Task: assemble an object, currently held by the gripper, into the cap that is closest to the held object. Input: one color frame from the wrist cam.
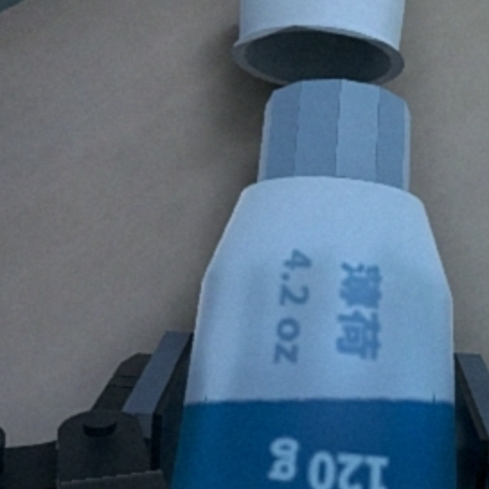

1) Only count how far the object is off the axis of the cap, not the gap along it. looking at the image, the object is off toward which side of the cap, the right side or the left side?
the right side
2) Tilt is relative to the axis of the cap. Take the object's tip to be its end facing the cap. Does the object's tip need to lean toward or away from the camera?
It needs to lean toward the camera.
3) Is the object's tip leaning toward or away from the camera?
It's leaning away from the camera.
